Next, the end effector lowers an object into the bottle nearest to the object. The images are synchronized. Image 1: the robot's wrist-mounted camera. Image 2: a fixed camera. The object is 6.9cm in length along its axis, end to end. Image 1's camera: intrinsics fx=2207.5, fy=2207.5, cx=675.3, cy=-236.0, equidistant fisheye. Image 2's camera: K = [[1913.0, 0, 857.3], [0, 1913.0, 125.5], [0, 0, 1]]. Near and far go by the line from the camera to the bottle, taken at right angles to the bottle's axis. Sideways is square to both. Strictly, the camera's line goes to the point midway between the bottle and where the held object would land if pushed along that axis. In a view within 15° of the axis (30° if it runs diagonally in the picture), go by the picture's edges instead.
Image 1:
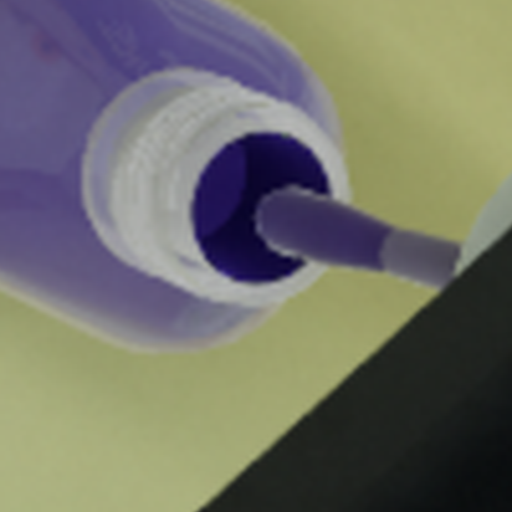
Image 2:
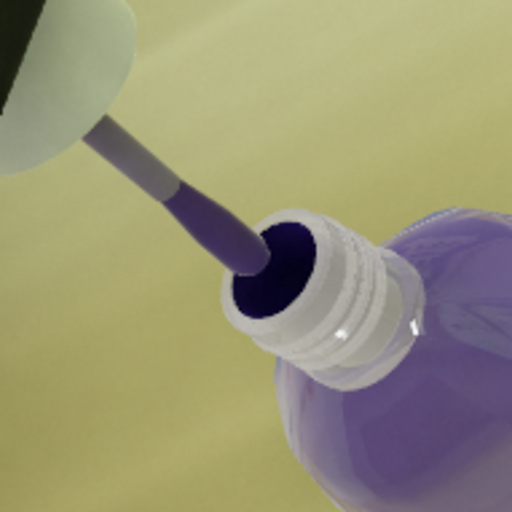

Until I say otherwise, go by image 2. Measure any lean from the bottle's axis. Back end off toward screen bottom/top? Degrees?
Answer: Toward screen top, 8°
